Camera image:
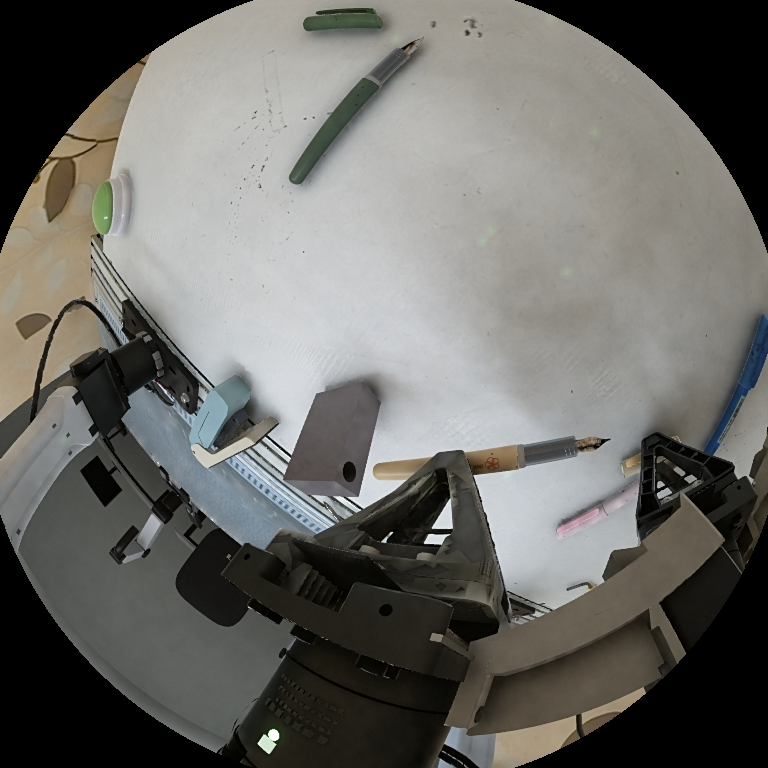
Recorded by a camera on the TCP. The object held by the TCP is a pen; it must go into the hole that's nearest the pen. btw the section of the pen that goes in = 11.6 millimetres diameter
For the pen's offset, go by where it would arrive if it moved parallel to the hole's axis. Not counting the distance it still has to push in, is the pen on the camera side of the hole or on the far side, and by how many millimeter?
On the far side, 8.8 mm.

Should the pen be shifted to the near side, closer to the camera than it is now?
Yes

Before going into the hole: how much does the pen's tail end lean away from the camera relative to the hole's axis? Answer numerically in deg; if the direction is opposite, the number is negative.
0
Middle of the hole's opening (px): (349, 471)
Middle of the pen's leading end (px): (374, 471)
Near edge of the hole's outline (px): (342, 472)
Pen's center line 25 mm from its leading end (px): (413, 469)
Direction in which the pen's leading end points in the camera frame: [-0.85, 0.21, 0.48]
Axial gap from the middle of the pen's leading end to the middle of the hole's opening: 11.6 mm
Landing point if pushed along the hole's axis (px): (358, 472)
